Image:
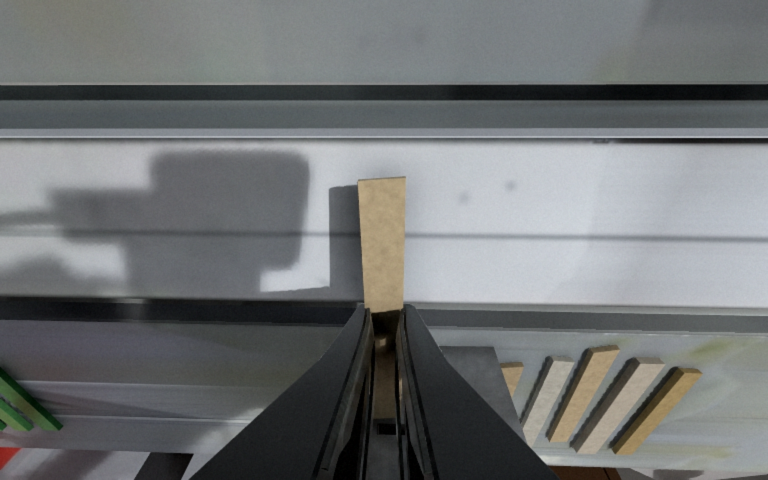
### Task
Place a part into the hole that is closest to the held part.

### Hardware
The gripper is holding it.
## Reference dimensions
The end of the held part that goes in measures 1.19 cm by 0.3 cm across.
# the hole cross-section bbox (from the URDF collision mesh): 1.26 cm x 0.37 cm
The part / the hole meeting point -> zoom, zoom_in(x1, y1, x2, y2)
zoom_in(300, 320, 460, 480)
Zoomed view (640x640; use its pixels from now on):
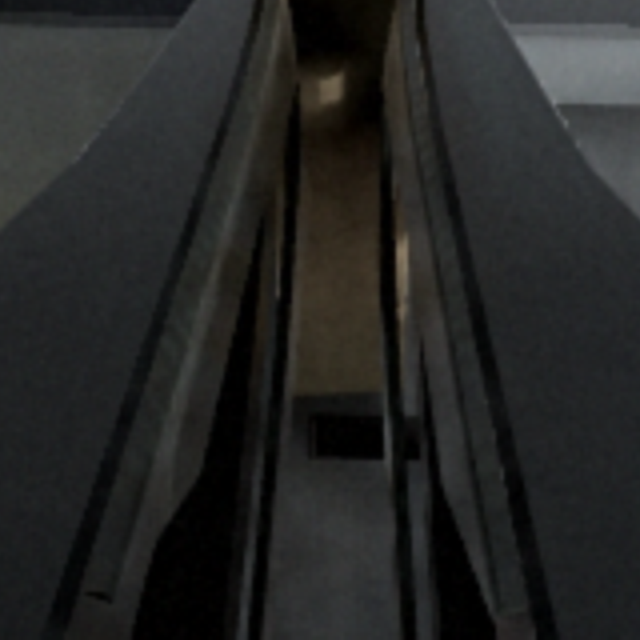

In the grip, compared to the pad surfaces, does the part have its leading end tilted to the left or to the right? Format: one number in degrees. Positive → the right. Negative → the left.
1

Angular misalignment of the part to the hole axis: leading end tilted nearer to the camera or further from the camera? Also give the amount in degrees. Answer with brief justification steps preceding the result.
Leading end at (343, 382)
30 mm back along its center line: (337, 135)
If it were straight, that would be at (338, 187)
The difference has a component of 55.6 px further from the camera
At about 10.31 px/mm, that's 55.6 / 10.31 = 5.4 mm
Its rear end leans asin(5.4 / 30) = 10° that way, so its leading end points nearer to the camera
=> 10 degrees nearer

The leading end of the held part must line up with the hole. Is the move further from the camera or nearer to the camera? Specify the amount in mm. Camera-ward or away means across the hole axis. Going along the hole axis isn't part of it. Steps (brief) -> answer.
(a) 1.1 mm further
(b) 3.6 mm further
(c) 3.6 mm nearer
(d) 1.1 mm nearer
Leading end at (343, 382), hole at (379, 437)
Gap along the axis ≈ 2.6 mm
Pushed straight in, it lands at (344, 396)
Its miss has a component of 40.2 px further from the camera
Scale that way ≈ 11.04 px/mm
Offset = 40.2 / 11.04 = 3.6 mm
=> c
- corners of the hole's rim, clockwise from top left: (313, 415), (445, 417), (447, 459), (312, 456)
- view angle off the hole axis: 26 degrees
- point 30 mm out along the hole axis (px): (380, 247)
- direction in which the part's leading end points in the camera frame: [0.02, 0.93, 0.36]
